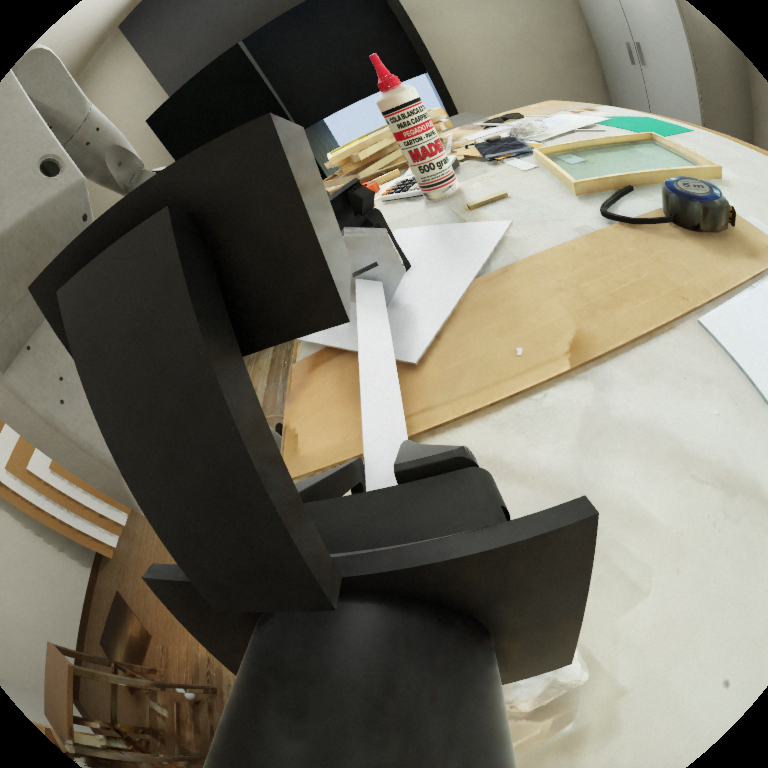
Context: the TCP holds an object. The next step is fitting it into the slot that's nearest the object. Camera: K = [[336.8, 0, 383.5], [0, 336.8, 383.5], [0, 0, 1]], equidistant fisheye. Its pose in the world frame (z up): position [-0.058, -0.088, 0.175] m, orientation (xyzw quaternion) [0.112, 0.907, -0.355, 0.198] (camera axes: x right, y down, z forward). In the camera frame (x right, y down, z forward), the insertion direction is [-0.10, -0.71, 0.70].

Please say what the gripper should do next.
Turn the object 36.4° anticlockwise, as seen from its tail end. Shift the object 0.2 cm to the left and 1.0 cm nearer to the camera. Then guide it straight in.
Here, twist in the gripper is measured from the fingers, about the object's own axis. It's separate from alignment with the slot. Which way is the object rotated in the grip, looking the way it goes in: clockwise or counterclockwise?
clockwise
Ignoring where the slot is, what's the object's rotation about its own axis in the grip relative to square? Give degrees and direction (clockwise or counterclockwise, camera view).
26.1° clockwise
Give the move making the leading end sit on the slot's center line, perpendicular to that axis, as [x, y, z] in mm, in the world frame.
[-1.5, -0.1, 10.5]
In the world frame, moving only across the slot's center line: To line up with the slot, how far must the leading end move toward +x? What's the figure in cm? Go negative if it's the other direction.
-0.1
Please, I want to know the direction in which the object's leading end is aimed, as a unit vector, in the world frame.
[0.02, -1.00, 0.01]
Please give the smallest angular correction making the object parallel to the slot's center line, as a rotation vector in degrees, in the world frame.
[0, 0, 1]
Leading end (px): (368, 281)
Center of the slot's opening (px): (364, 269)
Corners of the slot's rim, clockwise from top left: (350, 274), (376, 261), (378, 265), (352, 278)
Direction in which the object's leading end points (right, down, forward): [-0.09, -0.72, 0.69]
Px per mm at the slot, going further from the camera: 1.0
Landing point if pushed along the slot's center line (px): (368, 279)
